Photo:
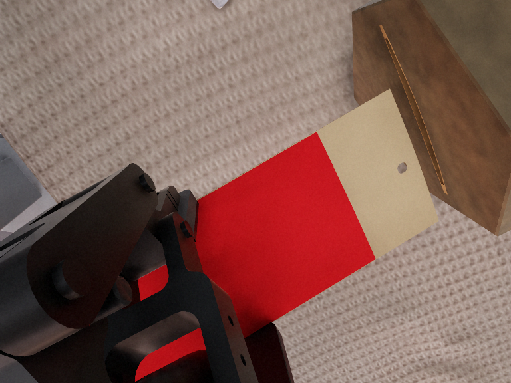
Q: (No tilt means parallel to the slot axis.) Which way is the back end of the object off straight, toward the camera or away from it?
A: Toward the camera, by 9°.

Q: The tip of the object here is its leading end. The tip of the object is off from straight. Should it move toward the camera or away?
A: toward

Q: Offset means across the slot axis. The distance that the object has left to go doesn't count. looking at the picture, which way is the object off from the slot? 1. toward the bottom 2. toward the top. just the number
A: 1

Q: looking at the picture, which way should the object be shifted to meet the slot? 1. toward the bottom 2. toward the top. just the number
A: 2

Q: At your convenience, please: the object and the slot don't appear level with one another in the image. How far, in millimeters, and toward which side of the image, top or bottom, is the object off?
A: Toward the bottom, 16 mm

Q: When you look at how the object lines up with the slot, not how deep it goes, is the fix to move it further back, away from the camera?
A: No
